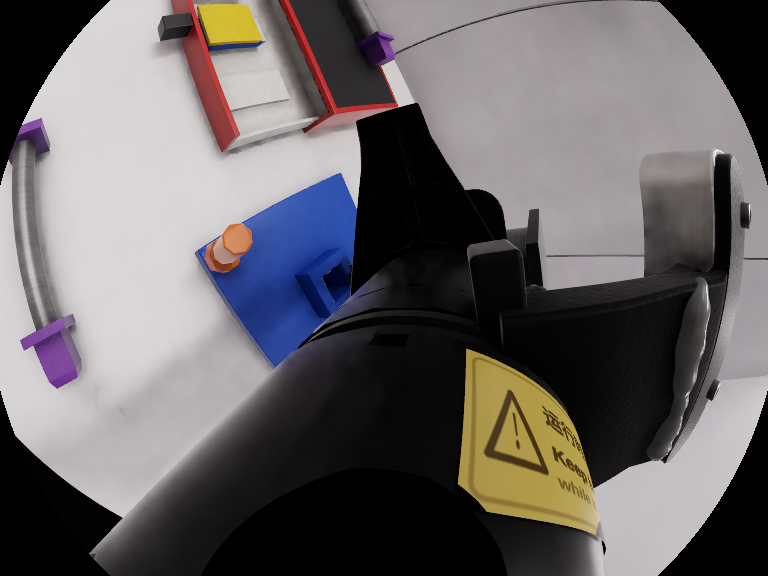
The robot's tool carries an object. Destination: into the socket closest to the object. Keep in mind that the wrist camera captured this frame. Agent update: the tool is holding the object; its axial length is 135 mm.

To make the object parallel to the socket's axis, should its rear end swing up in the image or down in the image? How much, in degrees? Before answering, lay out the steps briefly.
Leading end at x=355, y=278
50 mm back along its center line: x=410, y=273
If it were straight, that would be at x=410, y=276
The difference has a component of 2.2 px up in the image
At about 1.53 px/mm, that's 2.2 / 1.53 = 1.4 mm
Its rear end leans asin(1.4 / 50) = 2° that way, so its leading end points down in the image
So: 2° down

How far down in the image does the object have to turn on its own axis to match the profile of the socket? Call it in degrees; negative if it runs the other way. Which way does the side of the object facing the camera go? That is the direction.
+1

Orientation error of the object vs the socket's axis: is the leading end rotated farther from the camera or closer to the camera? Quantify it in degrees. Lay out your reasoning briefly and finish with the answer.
Leading end at x=355, y=278
50 mm back along its center line: x=410, y=273
If it were straight, that would be at x=410, y=276
The difference has a component of 0.5 px farther from the camera
At about 0.82 px/mm, that's 0.5 / 0.82 = 0.6 mm
Its rear end leans asin(0.6 / 50) = 1° that way, so its leading end points closer to the camera
So: 1° closer

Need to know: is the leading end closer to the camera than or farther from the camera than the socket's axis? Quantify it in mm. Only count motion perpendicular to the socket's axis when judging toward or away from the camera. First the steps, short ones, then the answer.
Leading end at x=355, y=278, socket at x=338, y=282
Gap along the axis ≈ 7.6 mm
Pushed straight in, it lands at x=348, y=279
Its miss has a component of 10.2 px farther from the camera
Scale that way ≈ 0.94 px/mm
Offset = 10.2 / 0.94 = 10.9 mm
So: 10.9 mm farther
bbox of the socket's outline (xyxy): [321, 261, 352, 303]
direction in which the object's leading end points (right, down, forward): [-0.79, 0.04, 0.61]
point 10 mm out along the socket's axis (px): x=347, y=281
